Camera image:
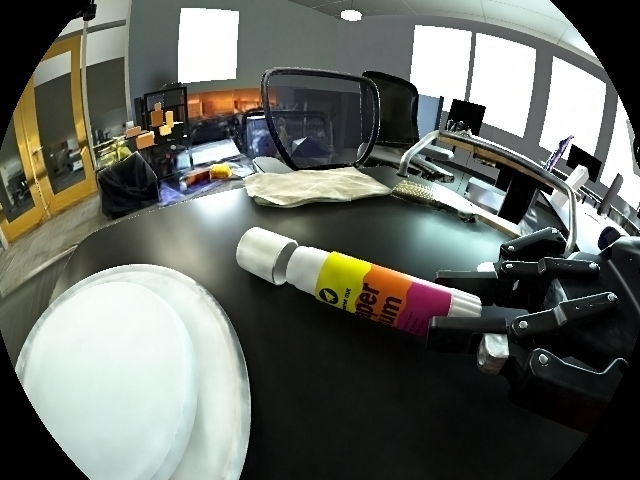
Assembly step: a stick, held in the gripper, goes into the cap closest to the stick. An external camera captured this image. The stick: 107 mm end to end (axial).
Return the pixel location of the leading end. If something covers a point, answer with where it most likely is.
(295, 264)
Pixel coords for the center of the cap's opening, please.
(286, 263)
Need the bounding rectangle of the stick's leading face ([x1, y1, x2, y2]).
[285, 245, 305, 282]
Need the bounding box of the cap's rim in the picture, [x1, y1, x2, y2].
[273, 242, 298, 283]
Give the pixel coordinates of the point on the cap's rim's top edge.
(295, 242)
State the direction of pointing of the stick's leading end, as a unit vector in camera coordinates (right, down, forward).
[-0.90, -0.28, 0.34]
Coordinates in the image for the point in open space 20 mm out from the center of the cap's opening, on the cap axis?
(314, 274)
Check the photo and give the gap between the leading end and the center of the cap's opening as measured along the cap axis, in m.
0.007
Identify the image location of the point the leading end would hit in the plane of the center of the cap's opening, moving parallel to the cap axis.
(286, 260)
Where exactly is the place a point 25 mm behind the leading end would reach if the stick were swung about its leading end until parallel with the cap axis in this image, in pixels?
(333, 279)
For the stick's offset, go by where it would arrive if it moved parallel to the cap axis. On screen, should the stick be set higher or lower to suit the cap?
lower
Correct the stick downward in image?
Yes
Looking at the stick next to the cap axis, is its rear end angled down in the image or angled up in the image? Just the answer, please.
up
